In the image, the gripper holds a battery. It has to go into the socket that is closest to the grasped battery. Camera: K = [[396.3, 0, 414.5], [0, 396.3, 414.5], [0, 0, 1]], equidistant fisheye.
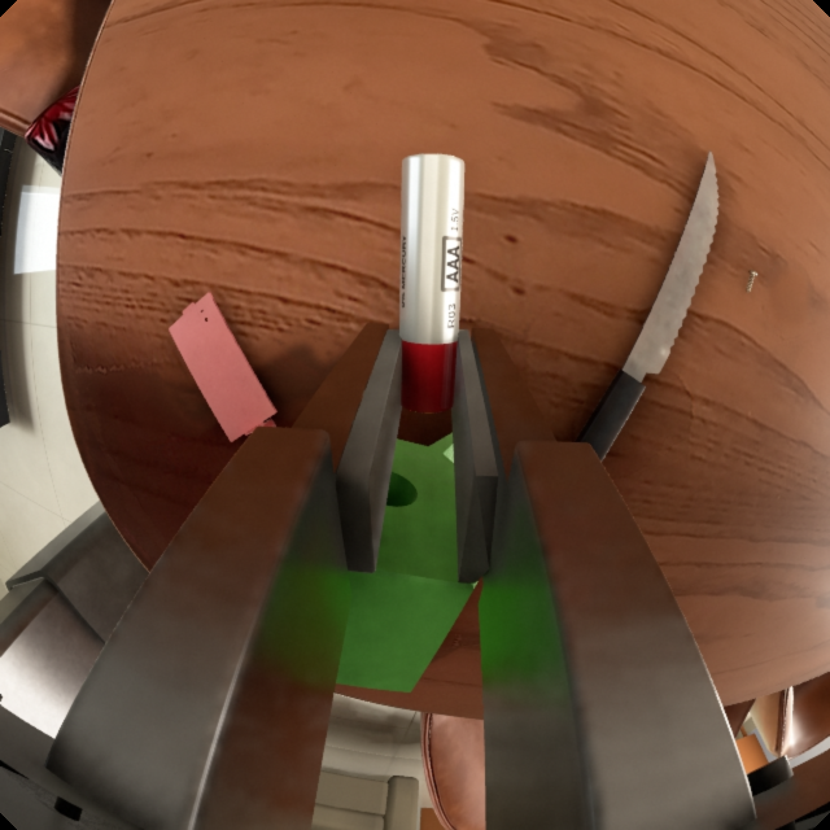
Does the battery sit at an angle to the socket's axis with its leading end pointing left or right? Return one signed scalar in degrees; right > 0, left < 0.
15
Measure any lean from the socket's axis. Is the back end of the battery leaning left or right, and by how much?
Left, 15°
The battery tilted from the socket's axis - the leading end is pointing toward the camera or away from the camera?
away
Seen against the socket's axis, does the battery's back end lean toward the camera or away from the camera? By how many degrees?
toward, 5 degrees
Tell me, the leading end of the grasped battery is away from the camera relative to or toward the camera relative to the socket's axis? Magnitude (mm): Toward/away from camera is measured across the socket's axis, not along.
away, 3 mm
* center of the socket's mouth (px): (385, 486)
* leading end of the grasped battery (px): (426, 408)
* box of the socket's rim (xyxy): [353, 468, 417, 506]
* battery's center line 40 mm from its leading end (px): (432, 184)
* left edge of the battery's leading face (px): (399, 406)
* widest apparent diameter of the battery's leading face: 55 px
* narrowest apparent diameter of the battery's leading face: 21 px
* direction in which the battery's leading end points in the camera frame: [-0.02, 0.92, 0.40]
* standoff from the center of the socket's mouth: 17 mm
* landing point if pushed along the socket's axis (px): (400, 484)
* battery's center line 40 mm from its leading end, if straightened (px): (496, 198)
